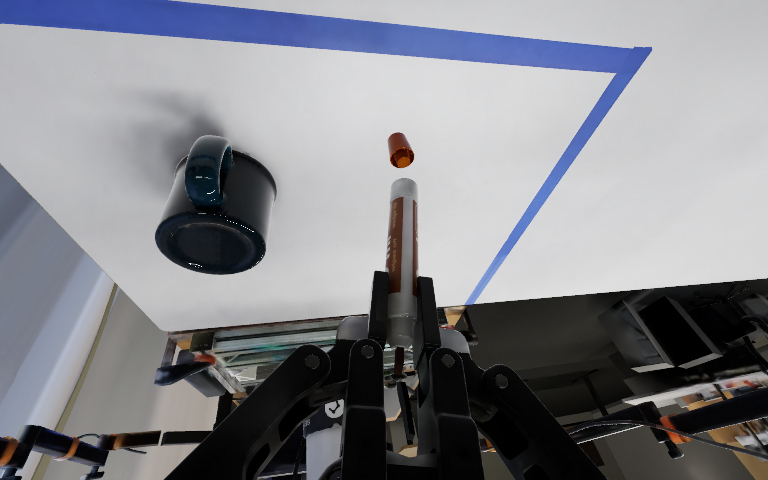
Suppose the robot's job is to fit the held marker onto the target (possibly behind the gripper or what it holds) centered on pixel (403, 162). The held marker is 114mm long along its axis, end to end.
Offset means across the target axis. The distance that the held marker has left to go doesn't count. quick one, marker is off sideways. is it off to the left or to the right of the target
to the left
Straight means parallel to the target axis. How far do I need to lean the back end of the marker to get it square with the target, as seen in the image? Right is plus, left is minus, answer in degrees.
12°
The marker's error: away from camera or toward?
Toward the camera.
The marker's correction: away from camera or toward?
Away from the camera.
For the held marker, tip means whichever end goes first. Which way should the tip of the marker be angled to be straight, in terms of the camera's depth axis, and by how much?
Toward the camera, 4°
